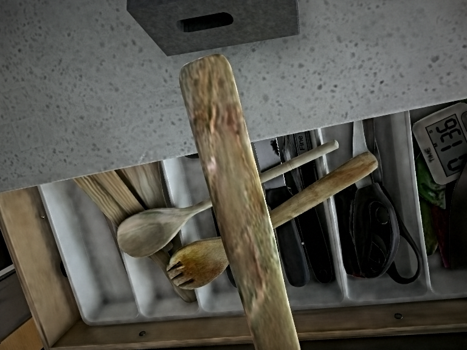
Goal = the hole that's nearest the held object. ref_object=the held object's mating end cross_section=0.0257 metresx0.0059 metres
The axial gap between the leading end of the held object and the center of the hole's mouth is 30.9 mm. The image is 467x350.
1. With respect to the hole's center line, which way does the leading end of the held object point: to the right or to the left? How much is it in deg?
14° left

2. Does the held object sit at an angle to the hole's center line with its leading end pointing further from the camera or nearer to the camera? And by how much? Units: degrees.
7° nearer

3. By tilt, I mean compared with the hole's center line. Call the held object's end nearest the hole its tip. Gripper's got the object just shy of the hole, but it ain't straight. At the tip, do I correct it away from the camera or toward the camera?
Away

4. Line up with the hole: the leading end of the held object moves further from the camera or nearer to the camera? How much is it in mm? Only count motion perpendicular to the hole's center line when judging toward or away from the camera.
19.1 mm further

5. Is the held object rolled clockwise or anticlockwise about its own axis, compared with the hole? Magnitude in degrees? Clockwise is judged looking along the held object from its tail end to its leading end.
2° clockwise

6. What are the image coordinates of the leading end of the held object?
[200, 58]

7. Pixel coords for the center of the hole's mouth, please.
[204, 22]

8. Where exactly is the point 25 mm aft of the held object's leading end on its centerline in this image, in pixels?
[214, 110]

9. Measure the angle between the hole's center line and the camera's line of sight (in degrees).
56

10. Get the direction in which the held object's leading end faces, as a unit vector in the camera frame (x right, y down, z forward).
[-0.26, -0.96, 0.01]

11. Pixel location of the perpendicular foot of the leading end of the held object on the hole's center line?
[205, 77]
